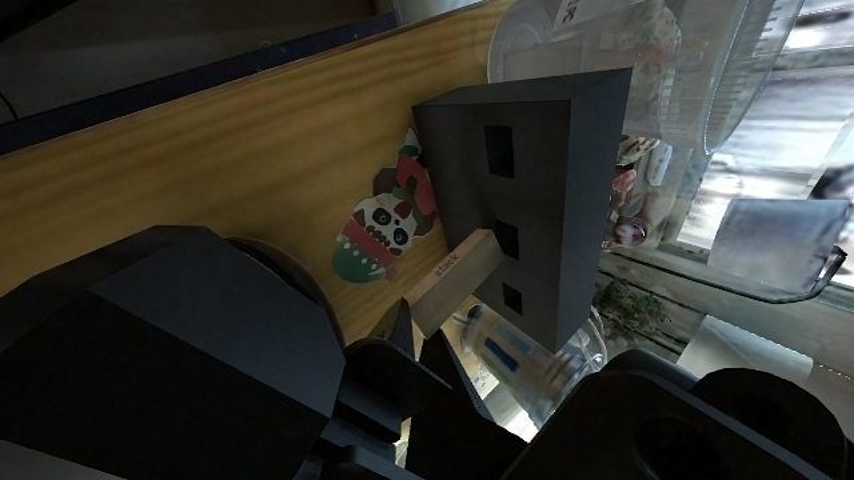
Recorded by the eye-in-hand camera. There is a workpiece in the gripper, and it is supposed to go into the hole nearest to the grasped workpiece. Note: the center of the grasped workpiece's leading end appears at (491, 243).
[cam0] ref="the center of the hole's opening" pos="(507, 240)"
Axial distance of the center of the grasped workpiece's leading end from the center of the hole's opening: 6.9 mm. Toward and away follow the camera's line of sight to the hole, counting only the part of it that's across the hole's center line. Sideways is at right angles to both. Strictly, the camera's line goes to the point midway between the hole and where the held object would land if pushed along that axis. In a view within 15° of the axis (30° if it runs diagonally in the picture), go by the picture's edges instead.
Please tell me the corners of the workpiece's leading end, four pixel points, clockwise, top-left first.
(476, 228), (492, 229), (505, 258), (490, 255)
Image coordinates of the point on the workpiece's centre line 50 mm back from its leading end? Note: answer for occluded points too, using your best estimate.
(440, 292)
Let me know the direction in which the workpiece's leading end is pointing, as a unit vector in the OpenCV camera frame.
[0.70, -0.59, 0.40]
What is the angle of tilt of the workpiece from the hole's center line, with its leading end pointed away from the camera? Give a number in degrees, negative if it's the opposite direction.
1
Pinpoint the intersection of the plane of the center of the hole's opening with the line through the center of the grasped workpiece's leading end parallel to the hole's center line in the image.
(498, 238)
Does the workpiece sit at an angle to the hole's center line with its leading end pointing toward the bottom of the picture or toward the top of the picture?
up
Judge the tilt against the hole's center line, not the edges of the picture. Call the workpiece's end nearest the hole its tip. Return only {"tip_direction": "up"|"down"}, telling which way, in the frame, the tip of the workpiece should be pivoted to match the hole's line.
{"tip_direction": "down"}
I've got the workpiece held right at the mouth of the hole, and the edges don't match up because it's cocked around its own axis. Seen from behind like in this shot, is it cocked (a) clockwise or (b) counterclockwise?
b
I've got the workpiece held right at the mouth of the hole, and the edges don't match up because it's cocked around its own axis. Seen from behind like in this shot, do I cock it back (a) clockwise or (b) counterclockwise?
a
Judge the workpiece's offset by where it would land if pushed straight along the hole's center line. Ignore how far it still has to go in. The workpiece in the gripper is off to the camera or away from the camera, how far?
Away from the camera, 7 mm.
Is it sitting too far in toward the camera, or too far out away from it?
Too far out away from it
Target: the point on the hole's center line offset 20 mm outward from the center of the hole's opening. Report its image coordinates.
(485, 256)
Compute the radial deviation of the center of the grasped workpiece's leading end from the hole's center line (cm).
0.8 cm
